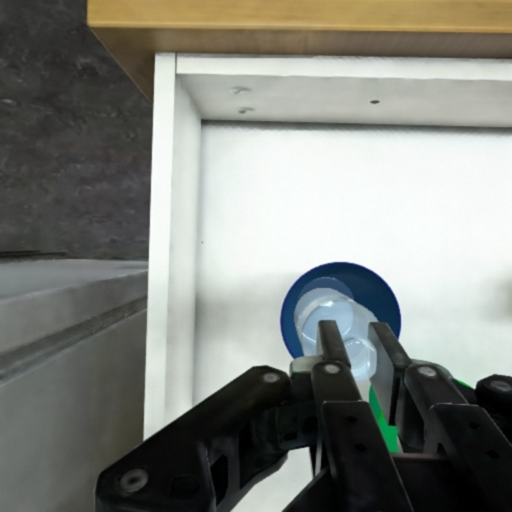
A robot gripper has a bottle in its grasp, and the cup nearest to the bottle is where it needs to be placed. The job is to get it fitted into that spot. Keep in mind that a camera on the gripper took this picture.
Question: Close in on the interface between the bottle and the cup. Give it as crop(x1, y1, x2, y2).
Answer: crop(200, 190, 470, 460)
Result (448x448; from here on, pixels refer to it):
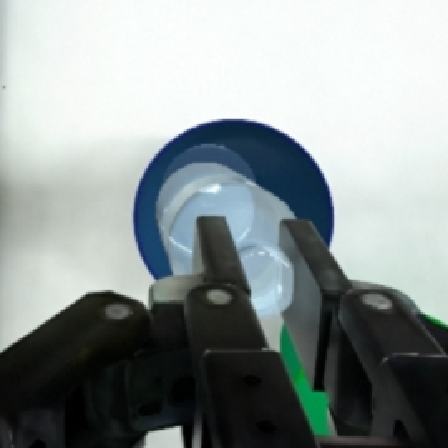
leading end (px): [204, 210]
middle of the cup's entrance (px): [233, 218]
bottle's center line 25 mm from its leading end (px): [212, 220]
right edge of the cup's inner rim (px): [330, 219]
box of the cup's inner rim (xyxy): [137, 122, 330, 313]
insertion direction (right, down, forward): [0.04, -0.01, 1.00]
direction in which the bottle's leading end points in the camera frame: [0.05, 0.00, 1.00]
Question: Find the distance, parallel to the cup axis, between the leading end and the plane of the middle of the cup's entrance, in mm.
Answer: Unclear when looking along the axis: about 0 to 16 mm. A side view would help.
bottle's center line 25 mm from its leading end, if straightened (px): [213, 221]
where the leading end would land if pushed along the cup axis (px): [203, 209]
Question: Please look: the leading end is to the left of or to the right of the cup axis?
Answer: left
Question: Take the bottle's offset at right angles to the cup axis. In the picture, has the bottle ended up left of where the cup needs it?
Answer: Yes
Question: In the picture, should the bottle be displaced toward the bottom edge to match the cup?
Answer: Yes
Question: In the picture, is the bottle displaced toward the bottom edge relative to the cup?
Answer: No
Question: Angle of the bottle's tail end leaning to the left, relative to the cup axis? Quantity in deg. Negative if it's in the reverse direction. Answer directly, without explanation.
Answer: +0.5
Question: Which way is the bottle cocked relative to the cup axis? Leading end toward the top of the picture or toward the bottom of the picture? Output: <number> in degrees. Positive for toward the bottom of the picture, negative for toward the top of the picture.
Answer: +1.0
